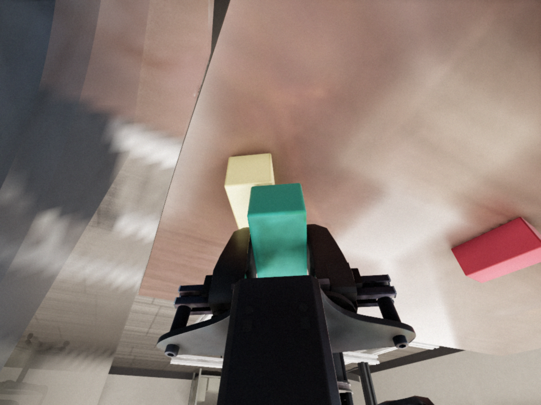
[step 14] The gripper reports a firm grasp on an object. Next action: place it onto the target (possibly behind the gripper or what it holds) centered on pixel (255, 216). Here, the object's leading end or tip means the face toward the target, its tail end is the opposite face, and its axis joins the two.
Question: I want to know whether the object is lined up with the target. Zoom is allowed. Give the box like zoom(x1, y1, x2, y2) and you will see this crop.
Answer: zoom(190, 140, 350, 300)
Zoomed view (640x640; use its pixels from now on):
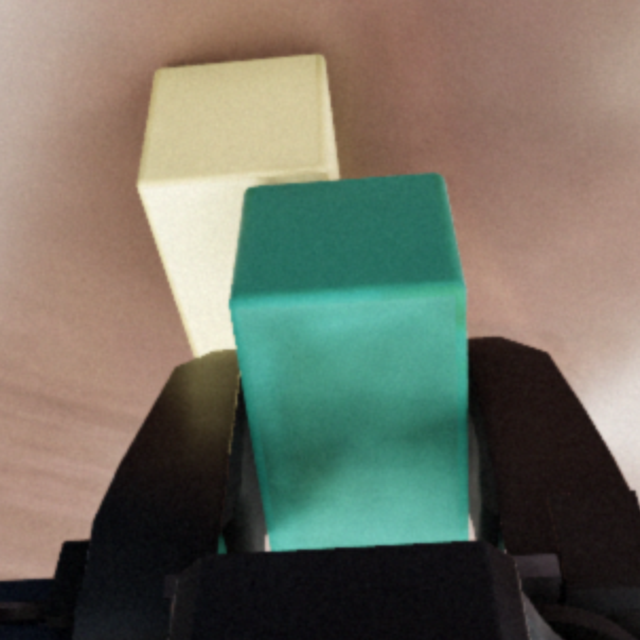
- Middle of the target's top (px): (261, 307)
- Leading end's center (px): (357, 340)
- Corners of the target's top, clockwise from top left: (132, 183), (329, 166), (362, 404), (210, 414)
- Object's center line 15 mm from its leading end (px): (359, 403)
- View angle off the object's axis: 39°
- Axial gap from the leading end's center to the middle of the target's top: 9.0 mm
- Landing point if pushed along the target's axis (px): (355, 297)
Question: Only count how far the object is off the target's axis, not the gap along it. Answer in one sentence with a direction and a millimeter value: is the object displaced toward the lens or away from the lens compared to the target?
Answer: It is displaced 2.7 mm toward the lens.
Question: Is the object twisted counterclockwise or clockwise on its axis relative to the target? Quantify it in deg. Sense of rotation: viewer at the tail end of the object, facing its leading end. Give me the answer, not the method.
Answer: Clockwise, 1°
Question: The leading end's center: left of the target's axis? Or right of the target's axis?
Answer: Right
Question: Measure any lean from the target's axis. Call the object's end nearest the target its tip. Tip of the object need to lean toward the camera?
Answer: Yes
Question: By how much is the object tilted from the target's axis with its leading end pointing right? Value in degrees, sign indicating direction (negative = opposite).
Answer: 1
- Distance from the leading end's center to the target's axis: 15.7 mm
